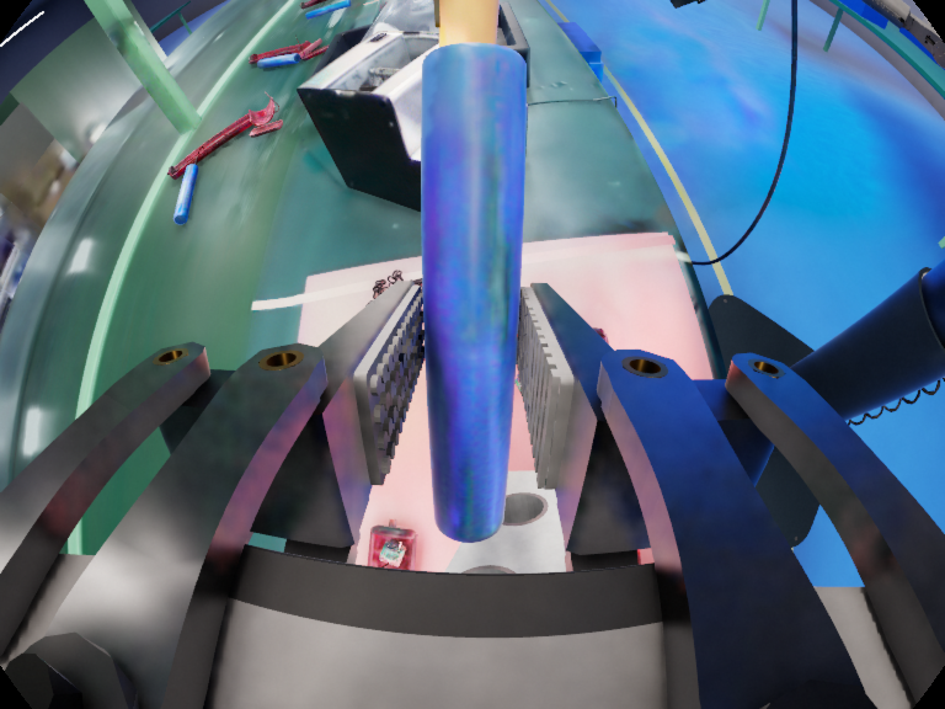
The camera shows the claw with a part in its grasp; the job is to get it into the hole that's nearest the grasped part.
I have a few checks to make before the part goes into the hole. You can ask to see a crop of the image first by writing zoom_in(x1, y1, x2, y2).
zoom_in(230, 219, 720, 709)
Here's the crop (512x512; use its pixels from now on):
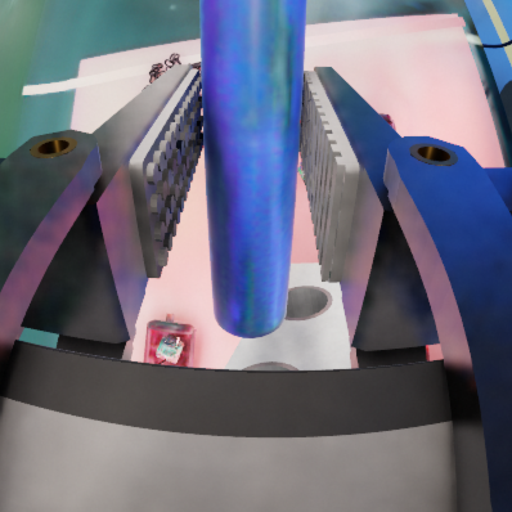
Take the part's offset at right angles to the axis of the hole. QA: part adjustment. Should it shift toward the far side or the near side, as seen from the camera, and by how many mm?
Near side, 3.4 mm
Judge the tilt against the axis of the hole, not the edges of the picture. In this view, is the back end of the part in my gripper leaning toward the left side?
No
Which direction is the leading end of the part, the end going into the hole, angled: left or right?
left
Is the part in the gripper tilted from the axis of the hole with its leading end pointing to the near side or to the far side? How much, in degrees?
Far side, 14.6°
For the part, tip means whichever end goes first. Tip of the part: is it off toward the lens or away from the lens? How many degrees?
Away from the lens, 14.6°
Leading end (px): (249, 314)
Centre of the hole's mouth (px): (265, 388)
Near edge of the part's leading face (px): (254, 341)
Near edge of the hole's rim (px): (270, 412)
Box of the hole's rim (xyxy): [230, 365, 300, 413]
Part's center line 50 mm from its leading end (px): (251, 190)
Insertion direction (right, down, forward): [0.16, 0.97, 0.18]
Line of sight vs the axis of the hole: 45.4°
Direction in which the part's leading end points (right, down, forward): [-0.01, 0.92, 0.40]
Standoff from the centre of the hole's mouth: 33.7 mm
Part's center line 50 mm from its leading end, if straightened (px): (222, 177)
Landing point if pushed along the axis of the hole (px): (264, 382)
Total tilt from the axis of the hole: 16.6°
